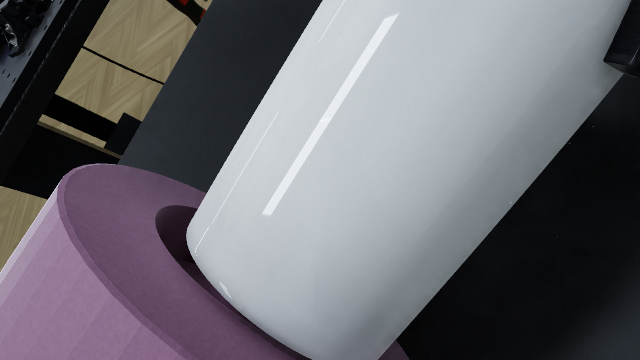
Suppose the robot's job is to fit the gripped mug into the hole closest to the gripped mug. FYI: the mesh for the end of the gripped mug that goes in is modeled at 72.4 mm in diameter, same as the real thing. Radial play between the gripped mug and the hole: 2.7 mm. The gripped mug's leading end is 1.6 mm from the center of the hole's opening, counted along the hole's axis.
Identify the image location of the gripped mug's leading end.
[281, 289]

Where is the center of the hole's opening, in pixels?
[263, 272]

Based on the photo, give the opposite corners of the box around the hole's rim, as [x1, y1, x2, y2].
[156, 205, 360, 358]

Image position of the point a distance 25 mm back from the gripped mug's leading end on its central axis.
[328, 223]

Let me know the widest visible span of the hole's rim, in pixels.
243

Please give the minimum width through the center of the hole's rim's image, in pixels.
77

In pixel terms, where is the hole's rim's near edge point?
[231, 310]

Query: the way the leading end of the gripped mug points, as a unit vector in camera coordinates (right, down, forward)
[-0.58, 0.81, 0.04]

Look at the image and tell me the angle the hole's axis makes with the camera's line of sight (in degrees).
73

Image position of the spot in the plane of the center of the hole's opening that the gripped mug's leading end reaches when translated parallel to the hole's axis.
[279, 293]

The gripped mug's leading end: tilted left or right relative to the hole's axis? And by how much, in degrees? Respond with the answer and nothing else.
1 degree left

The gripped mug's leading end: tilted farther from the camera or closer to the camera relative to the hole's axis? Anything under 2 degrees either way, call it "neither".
neither

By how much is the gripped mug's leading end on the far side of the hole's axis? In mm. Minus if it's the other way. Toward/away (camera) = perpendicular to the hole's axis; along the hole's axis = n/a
-9

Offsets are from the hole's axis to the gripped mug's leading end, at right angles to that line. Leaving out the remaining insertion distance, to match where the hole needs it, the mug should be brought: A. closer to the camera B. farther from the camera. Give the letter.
B
